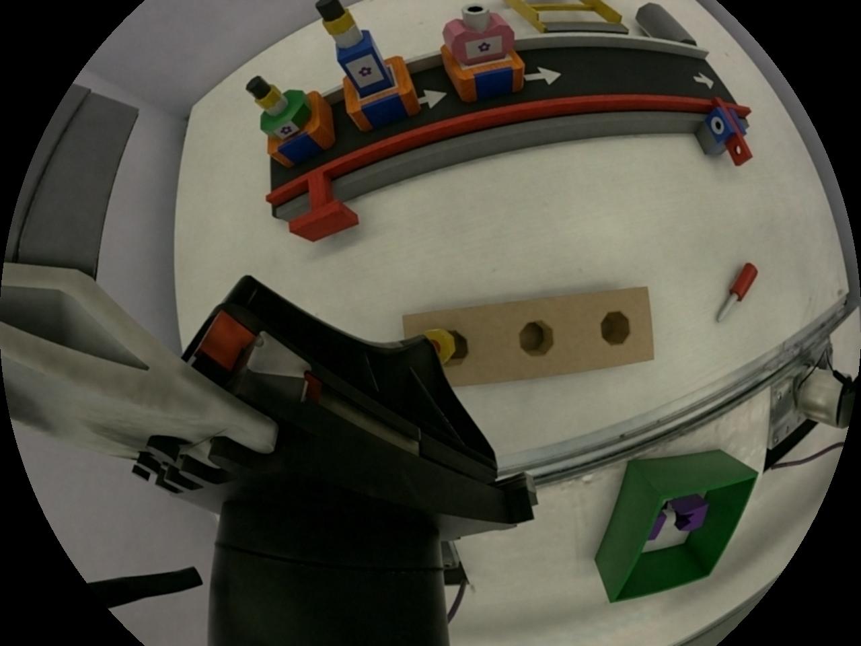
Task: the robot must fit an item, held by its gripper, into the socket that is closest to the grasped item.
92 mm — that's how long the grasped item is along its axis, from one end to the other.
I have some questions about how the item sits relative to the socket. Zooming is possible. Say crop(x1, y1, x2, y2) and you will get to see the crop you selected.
crop(410, 300, 510, 400)
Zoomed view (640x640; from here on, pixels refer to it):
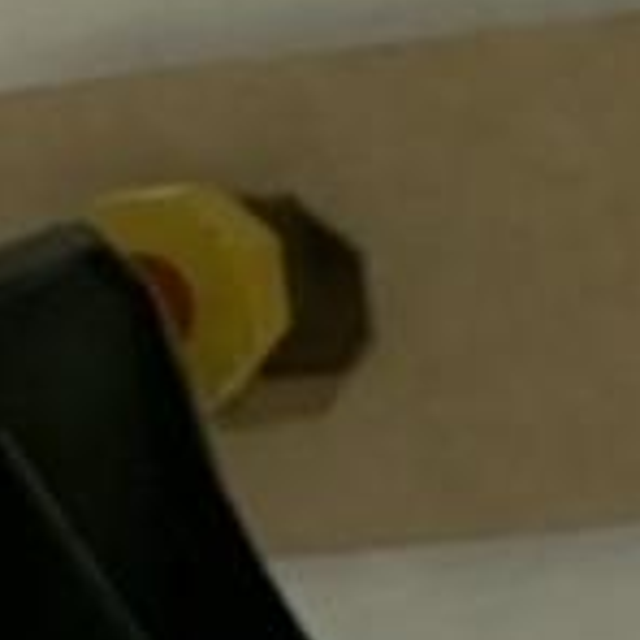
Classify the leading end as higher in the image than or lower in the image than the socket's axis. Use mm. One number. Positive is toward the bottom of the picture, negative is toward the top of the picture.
-5.1
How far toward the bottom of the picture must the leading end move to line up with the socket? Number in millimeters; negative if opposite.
5.1
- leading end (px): (236, 268)
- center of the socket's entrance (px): (257, 312)
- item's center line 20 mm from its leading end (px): (175, 294)
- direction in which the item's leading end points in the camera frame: [0.35, -0.07, 0.93]
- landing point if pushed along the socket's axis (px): (241, 266)
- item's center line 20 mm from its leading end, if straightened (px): (207, 281)
